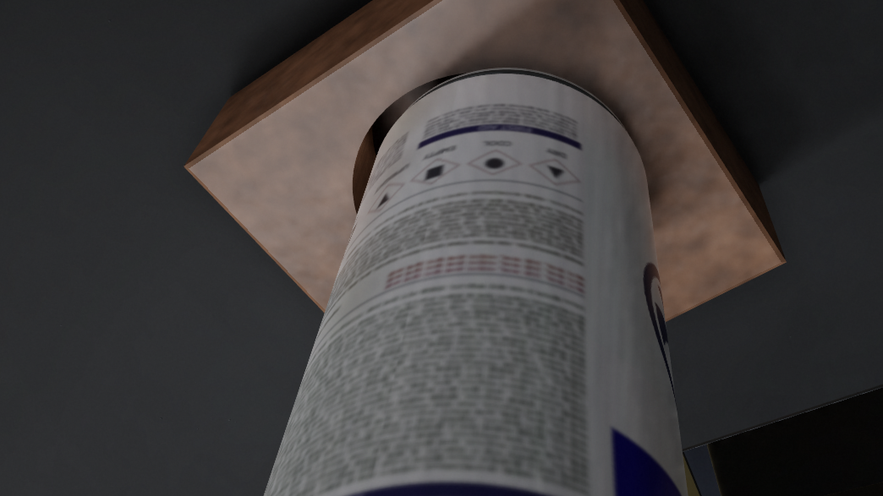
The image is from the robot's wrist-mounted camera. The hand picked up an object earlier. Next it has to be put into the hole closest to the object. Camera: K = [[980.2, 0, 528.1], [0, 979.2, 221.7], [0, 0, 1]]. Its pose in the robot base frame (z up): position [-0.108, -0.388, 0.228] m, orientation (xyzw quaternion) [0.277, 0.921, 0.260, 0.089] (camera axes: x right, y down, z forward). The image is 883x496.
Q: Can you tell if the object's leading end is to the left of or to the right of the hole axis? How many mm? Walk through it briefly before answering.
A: Leading end at (510, 186), hole at (487, 197)
Gap along the axis ≈ 1.2 mm
Pushed straight in, it lands at (510, 183)
Its miss has a component of 21.9 px right
Scale that way ≈ 4.44 px/mm
Offset = 21.9 / 4.44 = 4.9 mm
So: Right, 4.9 mm
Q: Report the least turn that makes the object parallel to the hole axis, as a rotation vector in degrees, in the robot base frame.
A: [1, -1, 0]
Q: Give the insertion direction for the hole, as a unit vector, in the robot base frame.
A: [0.00, 0.00, -1.00]
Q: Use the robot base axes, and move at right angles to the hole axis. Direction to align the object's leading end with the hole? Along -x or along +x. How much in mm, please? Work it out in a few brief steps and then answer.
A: Move right ≈ -4.9 mm, along [-0.78, 0.63, 0.00]
Move to the far side ≈ 4.2 mm, along [0.63, 0.78, 0.00]
x: -4.9 × -0.78 + 4.2 × 0.63 = 6.5 mm
So: +x, 6.5 mm
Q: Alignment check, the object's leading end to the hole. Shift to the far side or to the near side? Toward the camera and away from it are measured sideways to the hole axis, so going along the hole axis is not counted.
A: Far side
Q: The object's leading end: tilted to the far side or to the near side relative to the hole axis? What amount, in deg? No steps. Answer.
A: Near side, 1°
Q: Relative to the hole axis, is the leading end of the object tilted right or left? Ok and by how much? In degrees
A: Right, 1°
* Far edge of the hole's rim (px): (478, 305)
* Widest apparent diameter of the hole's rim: 271 px
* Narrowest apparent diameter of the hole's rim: 232 px
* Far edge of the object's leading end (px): (500, 289)
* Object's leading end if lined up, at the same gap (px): (487, 200)
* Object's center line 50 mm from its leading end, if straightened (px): (500, 324)
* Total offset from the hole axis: 6.4 mm
